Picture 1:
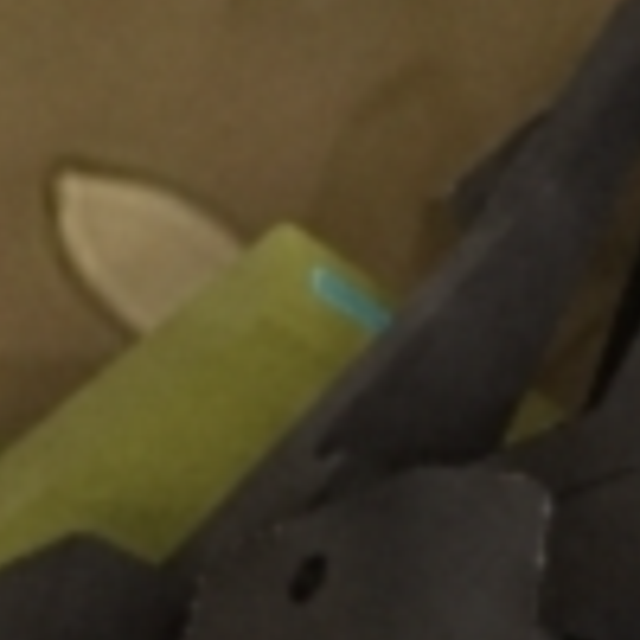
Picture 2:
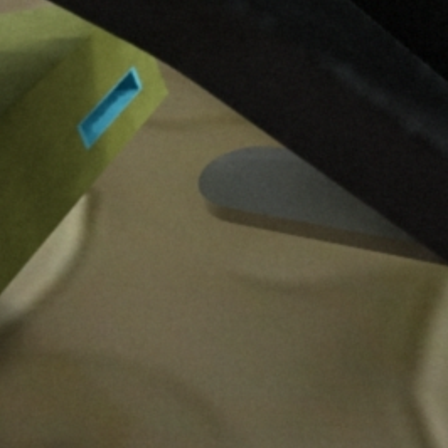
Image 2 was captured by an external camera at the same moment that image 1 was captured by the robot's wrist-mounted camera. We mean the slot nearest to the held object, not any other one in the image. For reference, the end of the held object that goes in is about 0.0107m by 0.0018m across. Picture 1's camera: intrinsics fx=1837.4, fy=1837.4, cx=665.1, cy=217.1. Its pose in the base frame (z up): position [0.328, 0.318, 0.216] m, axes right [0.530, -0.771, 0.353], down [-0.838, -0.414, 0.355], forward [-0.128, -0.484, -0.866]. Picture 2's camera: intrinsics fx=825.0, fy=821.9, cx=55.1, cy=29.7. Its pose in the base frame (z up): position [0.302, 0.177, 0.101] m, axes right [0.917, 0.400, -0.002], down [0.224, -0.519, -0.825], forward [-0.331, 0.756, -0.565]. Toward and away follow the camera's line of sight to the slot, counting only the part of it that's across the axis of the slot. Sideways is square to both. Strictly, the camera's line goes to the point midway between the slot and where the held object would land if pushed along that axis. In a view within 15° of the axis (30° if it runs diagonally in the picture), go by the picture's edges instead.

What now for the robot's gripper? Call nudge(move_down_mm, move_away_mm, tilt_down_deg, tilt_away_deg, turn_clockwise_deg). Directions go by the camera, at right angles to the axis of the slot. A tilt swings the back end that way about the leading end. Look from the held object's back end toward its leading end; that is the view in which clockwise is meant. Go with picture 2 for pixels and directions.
nudge(-7.6, -0.9, -7, -1, -2)
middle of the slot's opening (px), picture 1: [362, 309]
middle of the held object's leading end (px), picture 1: [464, 226]
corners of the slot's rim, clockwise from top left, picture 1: [321, 271], [405, 328], [403, 346], [318, 289]
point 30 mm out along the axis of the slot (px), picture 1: [565, 151]
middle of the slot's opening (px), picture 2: [111, 106]
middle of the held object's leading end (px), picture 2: [205, 175]
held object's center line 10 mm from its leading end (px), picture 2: [297, 190]
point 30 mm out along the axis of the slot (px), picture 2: [381, 94]
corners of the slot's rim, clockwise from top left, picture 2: [131, 70], [139, 89], [89, 145], [80, 124]
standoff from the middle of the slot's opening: 11.3 mm
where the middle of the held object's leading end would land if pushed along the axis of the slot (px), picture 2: [117, 174]
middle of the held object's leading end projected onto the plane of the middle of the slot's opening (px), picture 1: [393, 281]
